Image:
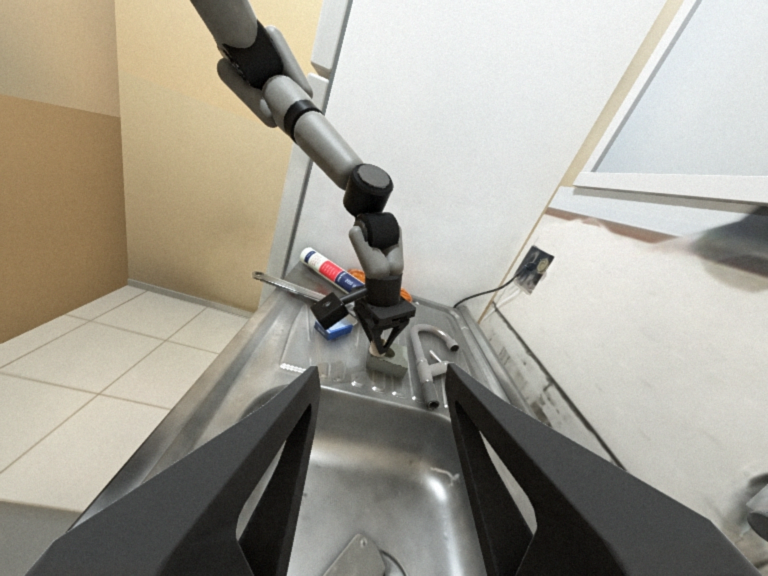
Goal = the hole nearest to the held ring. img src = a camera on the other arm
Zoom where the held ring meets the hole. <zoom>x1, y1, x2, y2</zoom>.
<zoom>330, 300, 430, 400</zoom>
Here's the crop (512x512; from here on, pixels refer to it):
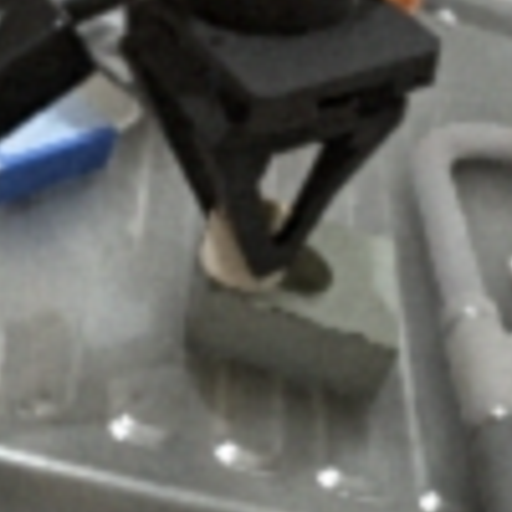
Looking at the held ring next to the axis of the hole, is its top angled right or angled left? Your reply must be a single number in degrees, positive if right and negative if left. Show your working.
Leading end at (241, 264)
10 mm back along its center line: (248, 240)
If it were straight, that would be at (251, 241)
The difference has a component of 3.0 px left
At about 2.92 px/mm, that's 3.0 / 2.92 = 1.0 mm
Its top leans asin(1.0 / 10) = 6° that way, so its leading end points right
=> -6
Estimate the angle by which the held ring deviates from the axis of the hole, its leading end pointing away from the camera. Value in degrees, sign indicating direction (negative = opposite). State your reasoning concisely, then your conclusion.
If it were straight, the held ring would be seen about 54° from end-on
It's seen about 56° from end-on
Its top leans 56 - 54 = 2° away from the camera, so its leading end points toward the camera
=> -2
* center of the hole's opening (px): (291, 264)
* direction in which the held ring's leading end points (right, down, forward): [-0.24, 0.90, 0.36]
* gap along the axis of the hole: 1.4 mm
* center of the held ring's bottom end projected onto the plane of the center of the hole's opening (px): (240, 267)
